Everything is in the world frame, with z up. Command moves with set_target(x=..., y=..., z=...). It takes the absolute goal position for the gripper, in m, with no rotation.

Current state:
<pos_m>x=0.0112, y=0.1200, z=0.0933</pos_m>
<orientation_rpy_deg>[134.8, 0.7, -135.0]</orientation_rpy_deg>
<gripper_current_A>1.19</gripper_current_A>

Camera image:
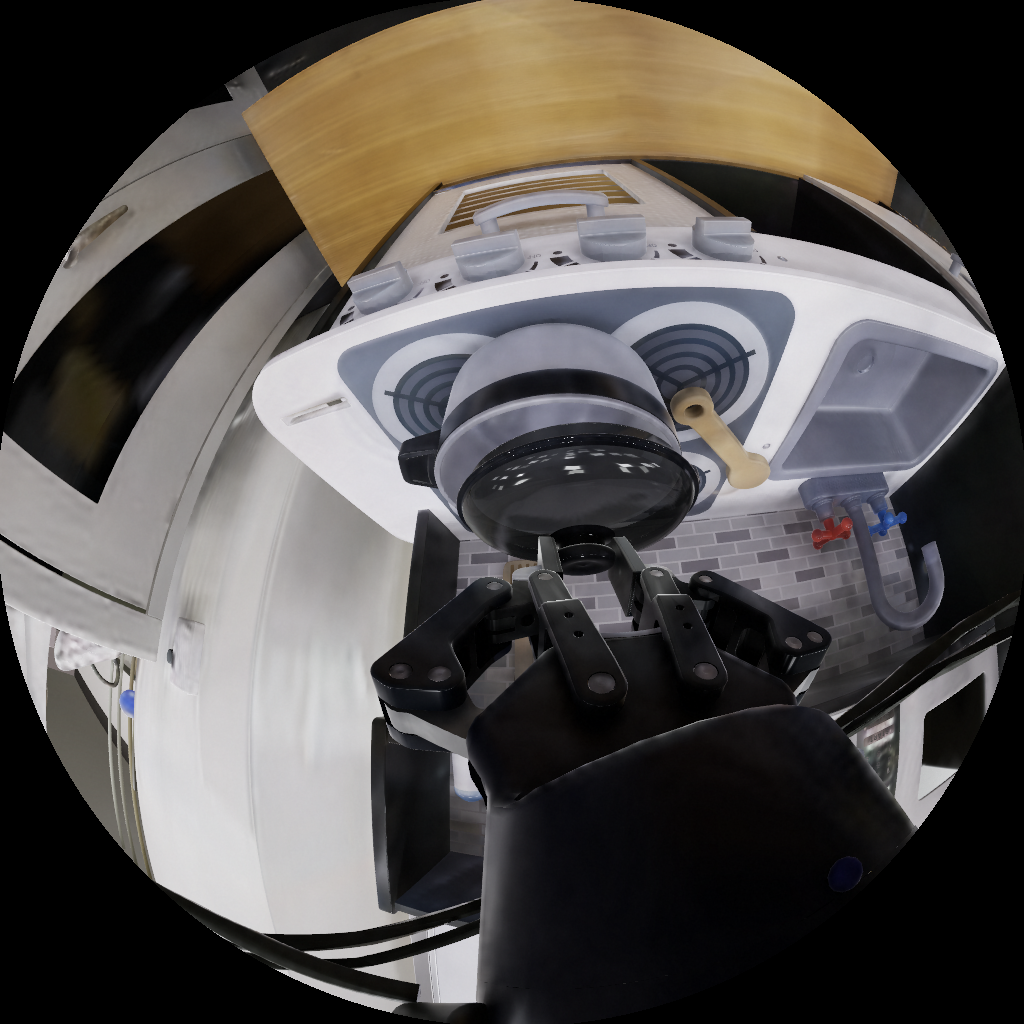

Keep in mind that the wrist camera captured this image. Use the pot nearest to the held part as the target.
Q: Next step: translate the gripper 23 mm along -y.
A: set_target(x=0.0112, y=0.0970, z=0.0933)
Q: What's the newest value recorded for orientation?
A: [134.8, 0.7, -135.0]
